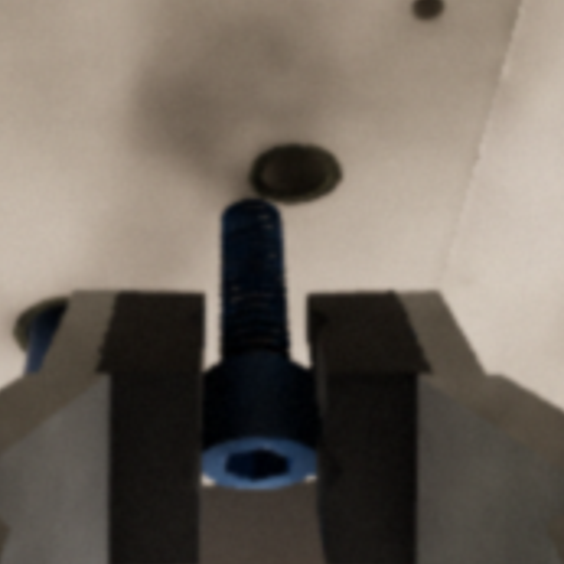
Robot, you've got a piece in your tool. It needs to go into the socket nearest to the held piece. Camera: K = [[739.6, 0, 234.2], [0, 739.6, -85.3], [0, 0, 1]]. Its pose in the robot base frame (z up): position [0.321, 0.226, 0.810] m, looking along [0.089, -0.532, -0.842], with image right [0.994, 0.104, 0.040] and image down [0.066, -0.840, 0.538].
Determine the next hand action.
Move the piece 6.3 mm to the right and 3.6 mm toward the viewer. Then push it straight in.

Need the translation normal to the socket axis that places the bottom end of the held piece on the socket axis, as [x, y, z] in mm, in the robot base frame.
[5.5, 4.7, 0.0]

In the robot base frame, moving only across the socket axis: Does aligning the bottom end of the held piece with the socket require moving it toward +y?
Yes

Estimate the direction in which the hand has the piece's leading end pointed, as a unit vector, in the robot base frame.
[0.03, 0.03, -1.00]

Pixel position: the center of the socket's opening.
(294, 175)

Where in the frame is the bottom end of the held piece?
(251, 217)

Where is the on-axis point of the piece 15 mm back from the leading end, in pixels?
(255, 333)

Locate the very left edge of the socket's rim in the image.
(261, 178)

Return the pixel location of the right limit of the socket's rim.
(328, 172)

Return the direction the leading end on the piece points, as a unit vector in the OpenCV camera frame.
[-0.01, -0.56, 0.83]

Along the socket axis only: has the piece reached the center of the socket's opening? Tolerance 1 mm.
No

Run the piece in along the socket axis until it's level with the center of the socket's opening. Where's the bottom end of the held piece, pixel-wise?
(250, 196)
